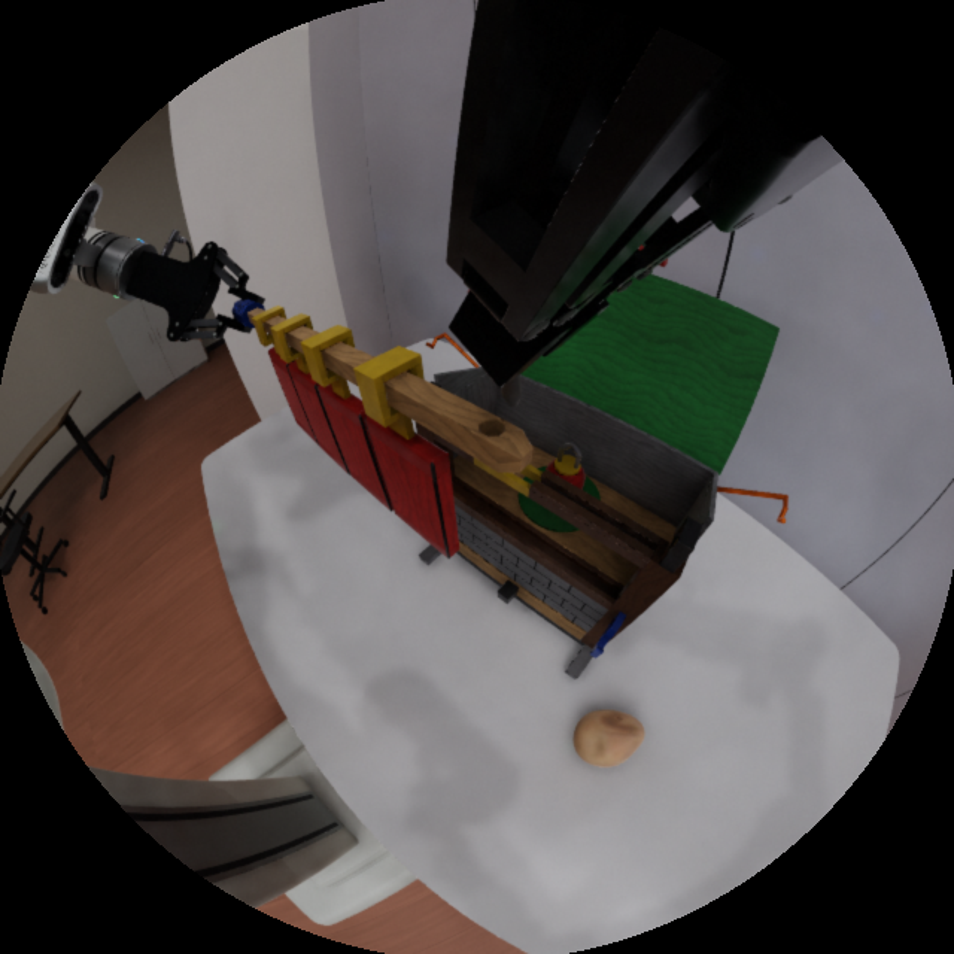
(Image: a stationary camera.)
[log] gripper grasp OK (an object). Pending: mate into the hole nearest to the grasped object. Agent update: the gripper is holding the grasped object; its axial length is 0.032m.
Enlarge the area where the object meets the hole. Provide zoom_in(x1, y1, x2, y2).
zoom_in(430, 350, 580, 500)
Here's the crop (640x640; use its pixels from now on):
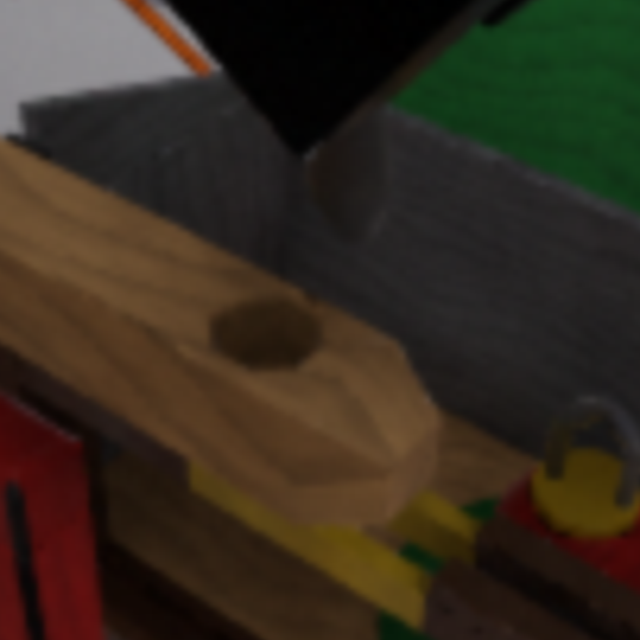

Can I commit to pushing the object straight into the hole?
Not yet. Swing the object's upper end 8 degrees right and 3 degrees to the near side, pivoting on its leading end. Shift the object 5.3 mm left and 7.7 mm to the near side. Then push it straight in.

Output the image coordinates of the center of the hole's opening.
(267, 331)

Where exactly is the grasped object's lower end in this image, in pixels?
(357, 238)

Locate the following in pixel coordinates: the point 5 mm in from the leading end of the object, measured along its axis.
(349, 167)

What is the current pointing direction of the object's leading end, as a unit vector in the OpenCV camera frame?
[0.17, 0.71, 0.69]

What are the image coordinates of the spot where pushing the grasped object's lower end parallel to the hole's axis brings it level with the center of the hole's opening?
(356, 255)

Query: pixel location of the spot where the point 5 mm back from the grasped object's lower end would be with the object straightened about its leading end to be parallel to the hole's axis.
(360, 169)

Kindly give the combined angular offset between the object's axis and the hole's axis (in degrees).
9 degrees
